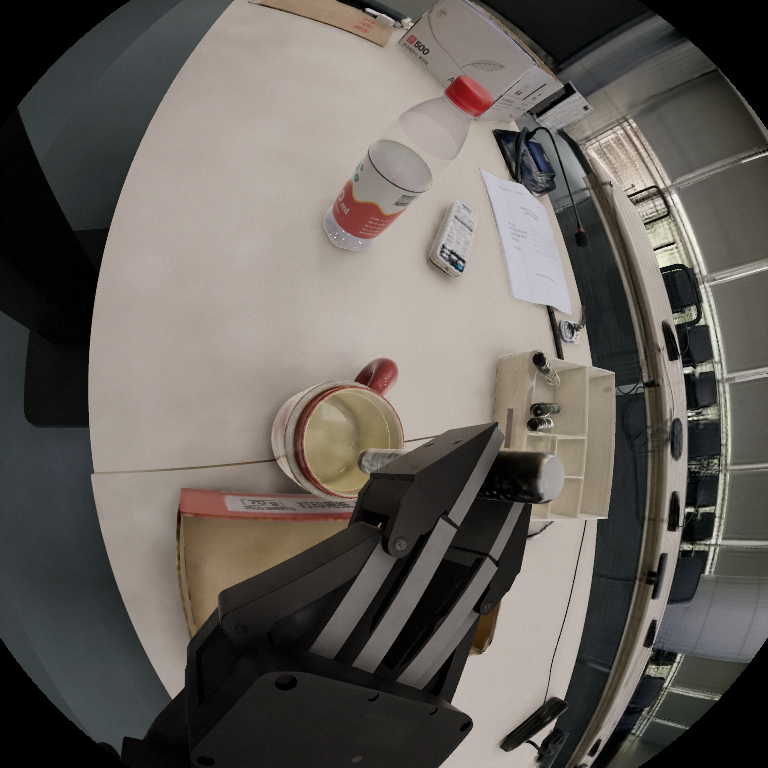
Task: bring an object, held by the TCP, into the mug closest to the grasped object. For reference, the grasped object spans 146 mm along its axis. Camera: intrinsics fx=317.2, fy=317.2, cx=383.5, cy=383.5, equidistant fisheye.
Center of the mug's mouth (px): [356, 443]
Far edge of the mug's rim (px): [401, 450]
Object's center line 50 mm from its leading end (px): [400, 465]
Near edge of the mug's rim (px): [305, 433]
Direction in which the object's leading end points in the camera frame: [-0.44, 0.17, 0.88]
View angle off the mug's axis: 24°
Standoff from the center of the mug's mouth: 0.25 cm
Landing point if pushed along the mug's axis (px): [363, 460]

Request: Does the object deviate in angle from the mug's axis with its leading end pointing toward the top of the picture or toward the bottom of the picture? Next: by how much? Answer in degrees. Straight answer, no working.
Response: Down, 2°

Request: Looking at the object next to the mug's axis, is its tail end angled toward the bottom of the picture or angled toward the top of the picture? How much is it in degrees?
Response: Up, 2°

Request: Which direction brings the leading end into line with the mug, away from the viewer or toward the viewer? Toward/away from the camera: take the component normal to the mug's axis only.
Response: Toward

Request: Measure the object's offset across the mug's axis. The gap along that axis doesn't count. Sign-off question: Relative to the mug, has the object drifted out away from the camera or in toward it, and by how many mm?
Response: Out away from the camera, 7.2 mm

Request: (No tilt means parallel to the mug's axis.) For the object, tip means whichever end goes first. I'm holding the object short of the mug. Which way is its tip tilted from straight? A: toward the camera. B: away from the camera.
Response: B

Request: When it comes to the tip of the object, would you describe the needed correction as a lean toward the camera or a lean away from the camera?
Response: Toward

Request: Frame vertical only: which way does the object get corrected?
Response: Toward the top

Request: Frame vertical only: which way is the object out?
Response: Toward the bottom
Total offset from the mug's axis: 1.33 cm
